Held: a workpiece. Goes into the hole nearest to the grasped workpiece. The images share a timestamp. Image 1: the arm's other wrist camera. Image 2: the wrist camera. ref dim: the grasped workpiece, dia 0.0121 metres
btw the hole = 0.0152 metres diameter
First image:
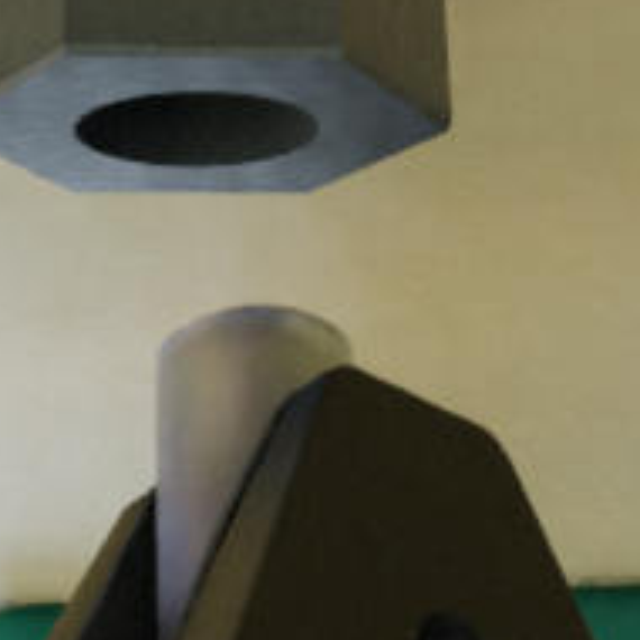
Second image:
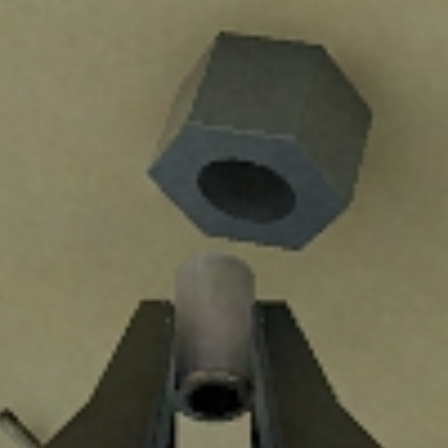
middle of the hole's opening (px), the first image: (196, 130)
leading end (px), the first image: (253, 351)
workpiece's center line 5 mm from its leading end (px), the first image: (256, 426)
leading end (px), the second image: (214, 277)
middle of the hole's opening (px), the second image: (246, 191)
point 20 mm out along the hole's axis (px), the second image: (211, 301)
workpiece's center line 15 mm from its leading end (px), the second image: (214, 356)
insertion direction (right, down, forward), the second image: [0.25, -0.77, 0.58]
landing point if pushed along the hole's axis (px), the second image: (235, 210)
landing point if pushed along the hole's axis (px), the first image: (251, 152)
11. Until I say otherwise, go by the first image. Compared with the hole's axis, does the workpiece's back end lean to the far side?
no
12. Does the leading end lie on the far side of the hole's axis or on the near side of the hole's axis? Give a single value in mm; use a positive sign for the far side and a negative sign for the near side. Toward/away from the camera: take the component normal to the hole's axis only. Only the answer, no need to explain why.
+5
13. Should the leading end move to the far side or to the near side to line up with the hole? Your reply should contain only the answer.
near side
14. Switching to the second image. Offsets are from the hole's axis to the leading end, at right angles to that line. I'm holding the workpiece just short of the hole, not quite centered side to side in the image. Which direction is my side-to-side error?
Leftward.
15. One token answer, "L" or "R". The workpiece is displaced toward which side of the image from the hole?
L
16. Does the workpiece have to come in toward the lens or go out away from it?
in
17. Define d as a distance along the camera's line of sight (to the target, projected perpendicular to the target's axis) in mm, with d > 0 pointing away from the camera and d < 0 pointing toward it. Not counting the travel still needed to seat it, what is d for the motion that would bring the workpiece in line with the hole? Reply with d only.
-6
